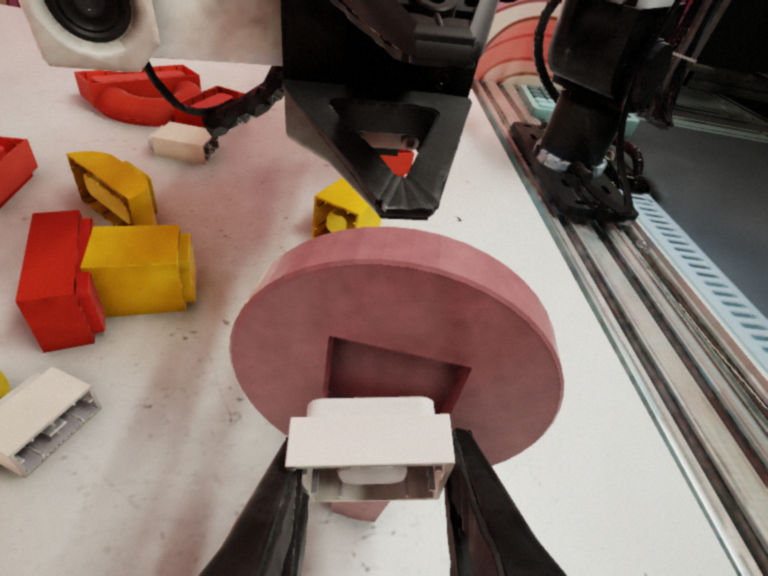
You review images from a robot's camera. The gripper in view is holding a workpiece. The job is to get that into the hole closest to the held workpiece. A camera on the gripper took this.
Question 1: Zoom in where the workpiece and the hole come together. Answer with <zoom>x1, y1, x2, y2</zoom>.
<zoom>240, 230, 510, 500</zoom>
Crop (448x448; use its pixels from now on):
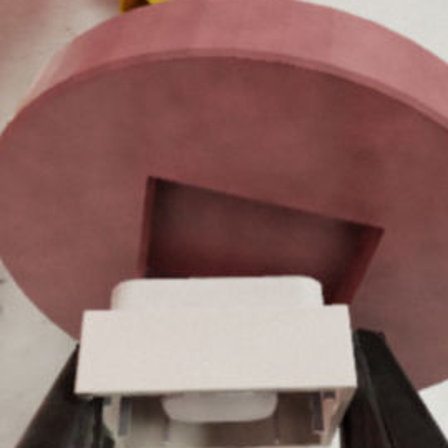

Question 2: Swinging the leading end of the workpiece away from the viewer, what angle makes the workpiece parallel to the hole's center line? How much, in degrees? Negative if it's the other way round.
12

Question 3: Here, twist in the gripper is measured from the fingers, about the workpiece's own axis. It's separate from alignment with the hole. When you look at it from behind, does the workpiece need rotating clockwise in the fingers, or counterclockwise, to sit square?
clockwise

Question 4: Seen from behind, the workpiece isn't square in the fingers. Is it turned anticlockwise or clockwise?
anticlockwise

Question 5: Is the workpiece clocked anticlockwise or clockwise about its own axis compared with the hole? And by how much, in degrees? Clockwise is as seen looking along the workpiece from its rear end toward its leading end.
9° anticlockwise

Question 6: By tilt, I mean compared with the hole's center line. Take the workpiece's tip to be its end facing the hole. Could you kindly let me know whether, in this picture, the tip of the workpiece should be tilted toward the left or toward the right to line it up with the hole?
The tip should be tilted toward the right.

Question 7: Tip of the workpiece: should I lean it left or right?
Right.

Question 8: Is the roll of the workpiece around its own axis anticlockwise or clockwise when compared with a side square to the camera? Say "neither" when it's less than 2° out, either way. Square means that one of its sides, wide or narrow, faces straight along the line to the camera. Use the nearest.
neither

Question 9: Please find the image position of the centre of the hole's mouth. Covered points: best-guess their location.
[246, 272]

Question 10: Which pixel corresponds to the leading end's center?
[219, 315]

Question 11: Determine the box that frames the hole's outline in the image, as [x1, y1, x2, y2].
[132, 175, 385, 353]

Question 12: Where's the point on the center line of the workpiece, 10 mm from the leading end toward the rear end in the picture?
[219, 389]

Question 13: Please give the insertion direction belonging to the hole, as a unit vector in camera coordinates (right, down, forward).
[0.15, -0.63, 0.76]

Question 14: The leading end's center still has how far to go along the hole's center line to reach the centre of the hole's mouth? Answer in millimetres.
7.7 mm

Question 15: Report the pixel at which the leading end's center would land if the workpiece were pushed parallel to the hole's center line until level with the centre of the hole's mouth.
[228, 270]

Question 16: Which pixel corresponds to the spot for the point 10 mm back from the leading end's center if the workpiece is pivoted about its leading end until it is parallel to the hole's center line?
[206, 381]

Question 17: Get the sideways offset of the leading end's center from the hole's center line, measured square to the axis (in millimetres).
2.7
